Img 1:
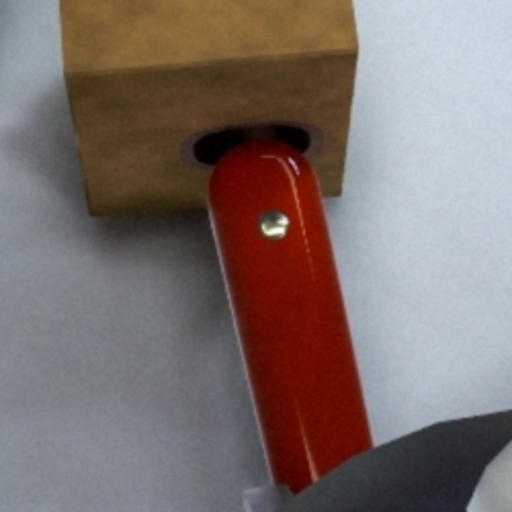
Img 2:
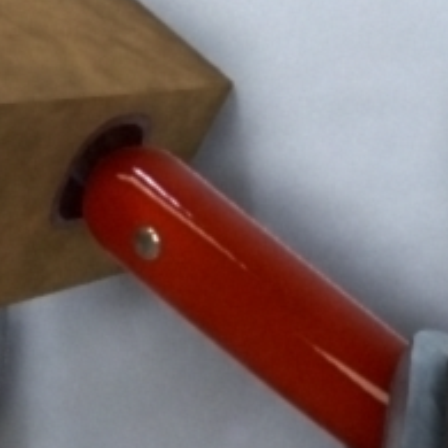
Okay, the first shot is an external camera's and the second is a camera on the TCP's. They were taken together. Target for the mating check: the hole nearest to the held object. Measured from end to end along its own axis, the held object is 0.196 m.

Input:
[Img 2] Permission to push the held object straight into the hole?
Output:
Not yet. Swing the held object's back end 4° to the left and 4° further from the camera, pivoting on its leading end. Then slide it straight in.
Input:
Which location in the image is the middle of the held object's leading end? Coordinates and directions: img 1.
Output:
(252, 147)
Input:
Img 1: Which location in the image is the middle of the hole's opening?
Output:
(251, 146)
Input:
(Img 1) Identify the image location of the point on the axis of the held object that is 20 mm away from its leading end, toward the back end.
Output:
(277, 260)
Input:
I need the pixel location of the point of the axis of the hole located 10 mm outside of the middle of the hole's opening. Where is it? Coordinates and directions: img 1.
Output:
(258, 203)
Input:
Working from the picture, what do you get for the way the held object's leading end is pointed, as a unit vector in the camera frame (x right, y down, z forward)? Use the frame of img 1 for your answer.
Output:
[-0.17, -0.88, 0.45]
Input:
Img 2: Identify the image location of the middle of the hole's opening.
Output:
(101, 173)
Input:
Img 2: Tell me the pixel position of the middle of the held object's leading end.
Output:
(102, 172)
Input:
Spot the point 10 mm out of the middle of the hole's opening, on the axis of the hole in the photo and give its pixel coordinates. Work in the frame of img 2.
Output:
(142, 214)
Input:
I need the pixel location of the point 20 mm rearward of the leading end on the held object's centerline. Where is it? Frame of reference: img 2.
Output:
(192, 247)
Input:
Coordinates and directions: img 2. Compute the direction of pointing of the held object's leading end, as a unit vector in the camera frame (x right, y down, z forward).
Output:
[-0.74, -0.47, 0.49]
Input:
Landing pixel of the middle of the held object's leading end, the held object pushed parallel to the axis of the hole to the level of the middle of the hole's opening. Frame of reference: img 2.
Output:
(102, 172)
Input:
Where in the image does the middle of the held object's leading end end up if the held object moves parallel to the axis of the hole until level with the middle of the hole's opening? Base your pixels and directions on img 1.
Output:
(252, 146)
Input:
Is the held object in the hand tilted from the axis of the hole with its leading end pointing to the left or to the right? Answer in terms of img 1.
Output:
left
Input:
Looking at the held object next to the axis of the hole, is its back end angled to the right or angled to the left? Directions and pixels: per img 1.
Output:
right
